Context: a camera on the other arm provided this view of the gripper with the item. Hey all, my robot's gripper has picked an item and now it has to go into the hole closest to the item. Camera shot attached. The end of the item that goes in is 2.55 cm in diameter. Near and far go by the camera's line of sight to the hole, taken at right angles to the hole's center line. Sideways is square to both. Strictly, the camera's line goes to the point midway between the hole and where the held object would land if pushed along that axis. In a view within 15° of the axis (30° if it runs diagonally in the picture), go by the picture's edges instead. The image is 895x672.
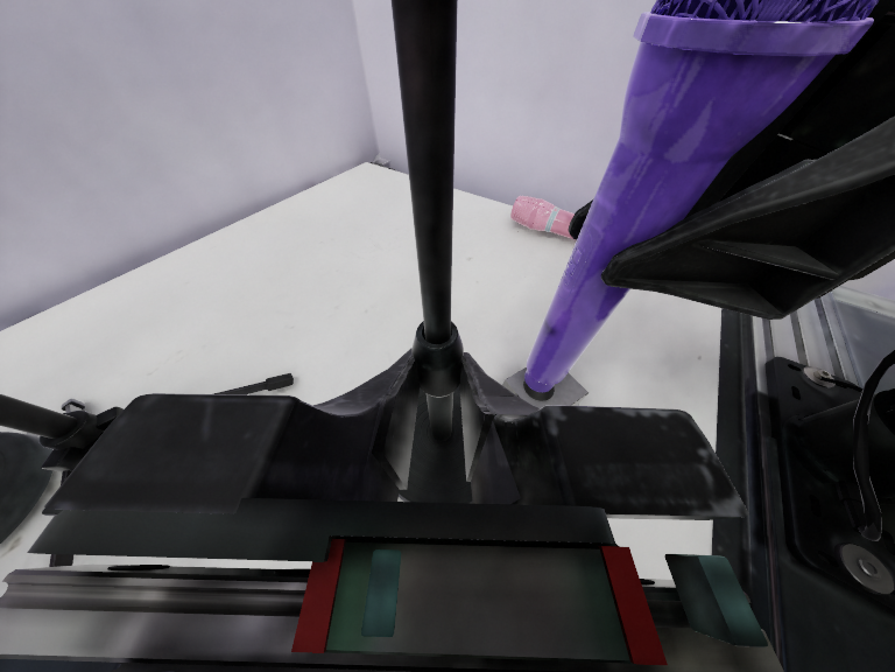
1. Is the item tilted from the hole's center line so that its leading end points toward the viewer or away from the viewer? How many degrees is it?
0°
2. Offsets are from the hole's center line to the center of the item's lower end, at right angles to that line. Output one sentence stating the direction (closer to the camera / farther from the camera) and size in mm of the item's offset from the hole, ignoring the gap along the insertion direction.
The item is 3 mm farther from the camera.
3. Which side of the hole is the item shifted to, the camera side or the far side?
The far side, 3 mm.
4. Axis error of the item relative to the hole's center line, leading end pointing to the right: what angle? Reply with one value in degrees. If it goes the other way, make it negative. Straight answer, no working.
0
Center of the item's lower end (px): (538, 379)
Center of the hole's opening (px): (538, 386)
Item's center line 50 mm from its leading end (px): (557, 347)
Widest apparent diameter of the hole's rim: 33 px
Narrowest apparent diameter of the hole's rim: 26 px
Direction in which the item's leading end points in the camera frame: [0.00, 0.61, 0.80]
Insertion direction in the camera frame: [0.00, 0.61, 0.79]
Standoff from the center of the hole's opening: 4 mm
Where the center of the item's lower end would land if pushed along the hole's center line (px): (537, 382)
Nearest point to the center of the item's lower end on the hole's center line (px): (540, 384)
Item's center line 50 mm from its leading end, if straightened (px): (557, 346)
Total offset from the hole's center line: 5 mm
